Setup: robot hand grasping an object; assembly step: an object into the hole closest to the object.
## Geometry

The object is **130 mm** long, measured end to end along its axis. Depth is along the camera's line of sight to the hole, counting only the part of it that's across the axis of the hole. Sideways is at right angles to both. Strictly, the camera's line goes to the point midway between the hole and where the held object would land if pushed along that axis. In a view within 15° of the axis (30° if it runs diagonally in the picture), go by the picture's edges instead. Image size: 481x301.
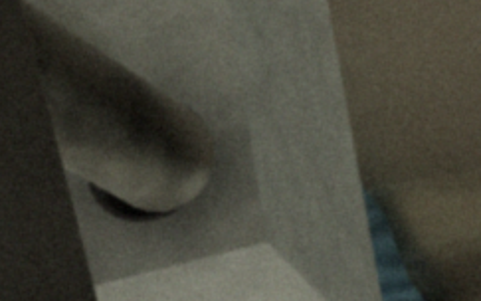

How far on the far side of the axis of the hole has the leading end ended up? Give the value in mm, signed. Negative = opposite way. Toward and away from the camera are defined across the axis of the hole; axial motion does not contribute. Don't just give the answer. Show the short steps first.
Leading end at (170, 163), hole at (148, 160)
Gap along the axis ≈ 4.9 mm
Pushed straight in, it lands at (191, 183)
Its miss has a component of 47.0 px closer to the camera
Scale that way ≈ 9.21 px/mm
Offset = 47.0 / 9.21 = 5.1 mm
Final answer: -5.1
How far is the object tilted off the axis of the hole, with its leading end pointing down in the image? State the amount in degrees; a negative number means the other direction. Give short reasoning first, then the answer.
Leading end at (170, 163)
20 mm back along its center line: (60, 98)
If it were straight, that would be at (77, 72)
The difference has a component of 30.0 px down in the image
At about 12.0 px/mm, that's 30.0 / 12.0 = 2.5 mm
Its back end leans asin(2.5 / 20) = 7° that way, so its leading end points up in the image
Final answer: -7
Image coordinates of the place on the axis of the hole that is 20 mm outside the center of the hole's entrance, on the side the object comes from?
(56, 72)
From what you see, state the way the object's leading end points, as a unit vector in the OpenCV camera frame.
[0.56, 0.36, 0.75]
